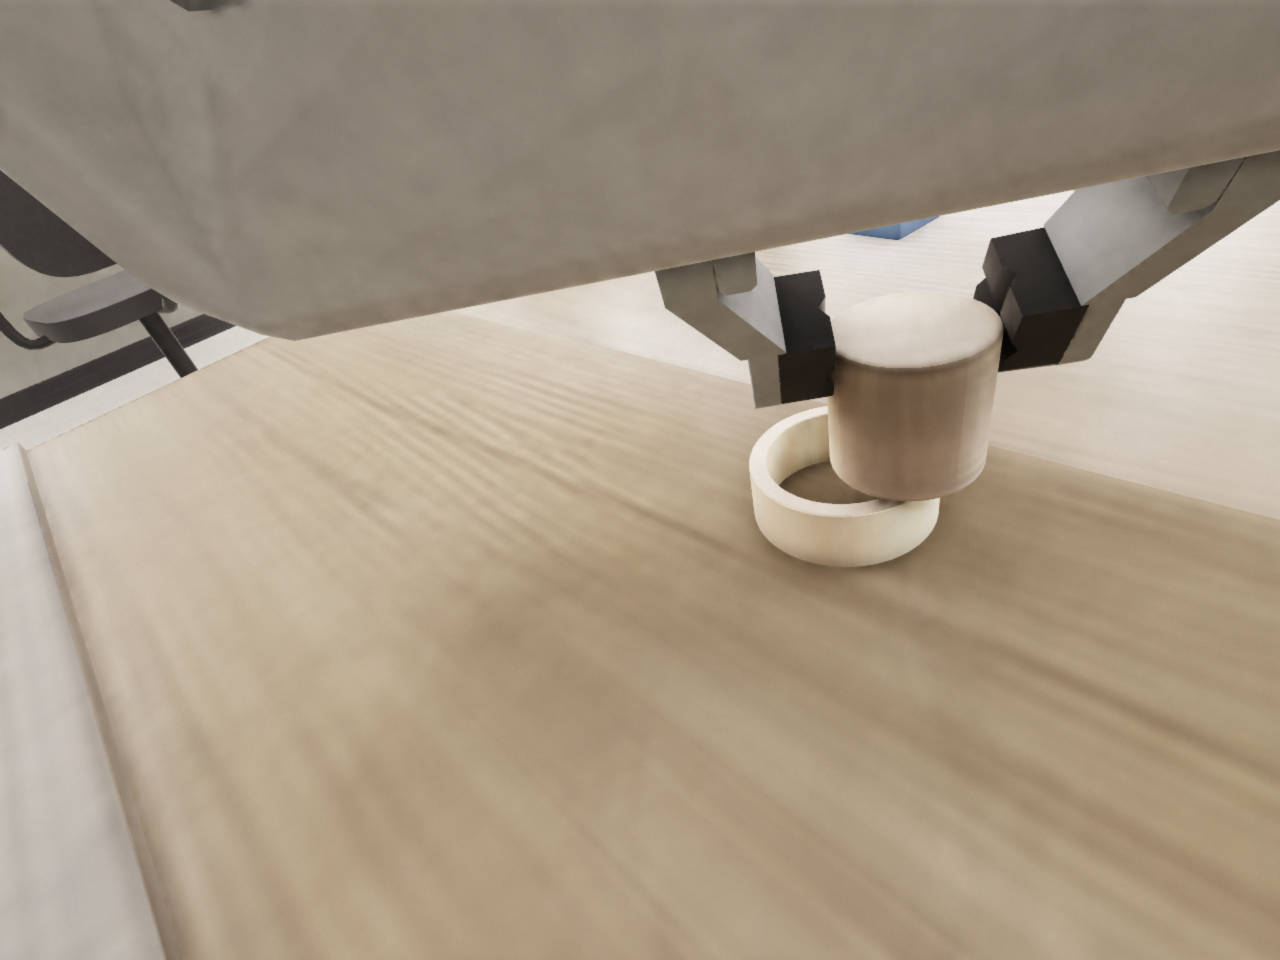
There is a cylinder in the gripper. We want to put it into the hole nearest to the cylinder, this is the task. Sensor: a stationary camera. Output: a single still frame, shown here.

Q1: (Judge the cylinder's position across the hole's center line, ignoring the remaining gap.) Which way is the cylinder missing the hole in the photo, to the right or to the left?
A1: It's missing it to the right.
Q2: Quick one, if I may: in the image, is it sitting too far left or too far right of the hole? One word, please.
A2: right
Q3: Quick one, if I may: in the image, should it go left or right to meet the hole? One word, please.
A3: left
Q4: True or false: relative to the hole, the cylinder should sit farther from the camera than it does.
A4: True
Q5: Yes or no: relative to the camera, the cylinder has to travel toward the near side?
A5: No
